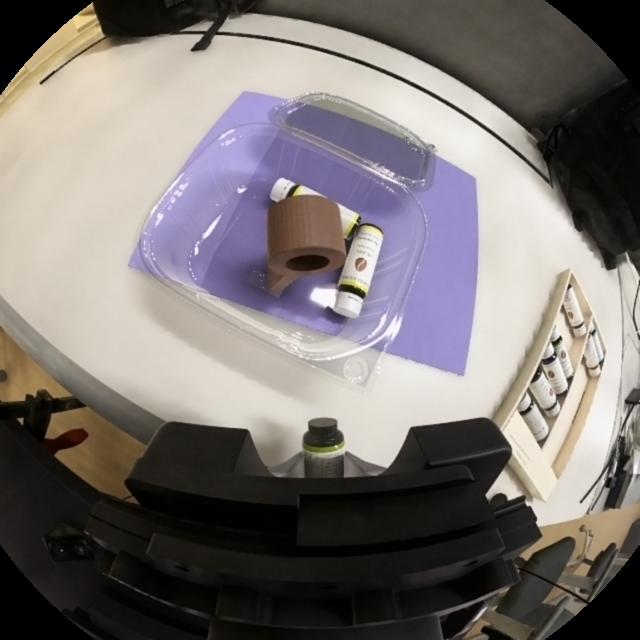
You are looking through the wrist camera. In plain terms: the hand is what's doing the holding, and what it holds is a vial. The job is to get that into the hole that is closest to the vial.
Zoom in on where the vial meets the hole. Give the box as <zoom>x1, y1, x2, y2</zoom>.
<zoom>150, 190, 470, 510</zoom>
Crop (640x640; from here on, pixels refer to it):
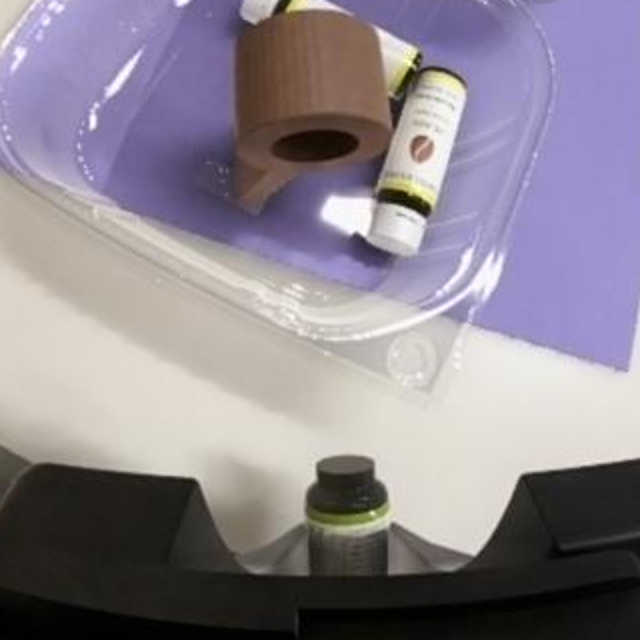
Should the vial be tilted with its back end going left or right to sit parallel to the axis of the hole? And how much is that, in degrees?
right, 3 degrees
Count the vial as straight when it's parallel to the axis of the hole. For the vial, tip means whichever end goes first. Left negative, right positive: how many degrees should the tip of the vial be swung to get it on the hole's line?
-3°
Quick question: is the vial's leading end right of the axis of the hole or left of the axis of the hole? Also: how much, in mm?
right, 0.4 mm
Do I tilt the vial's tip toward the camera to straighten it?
No.
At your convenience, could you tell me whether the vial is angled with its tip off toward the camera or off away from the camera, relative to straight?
Toward
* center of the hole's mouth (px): (314, 147)
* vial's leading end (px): (345, 463)
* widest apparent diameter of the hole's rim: 90 px
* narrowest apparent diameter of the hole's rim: 32 px
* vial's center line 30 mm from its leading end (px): (348, 557)
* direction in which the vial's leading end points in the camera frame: [-0.03, -1.00, 0.05]
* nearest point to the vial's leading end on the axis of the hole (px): (344, 463)
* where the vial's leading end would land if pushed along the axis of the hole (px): (316, 146)
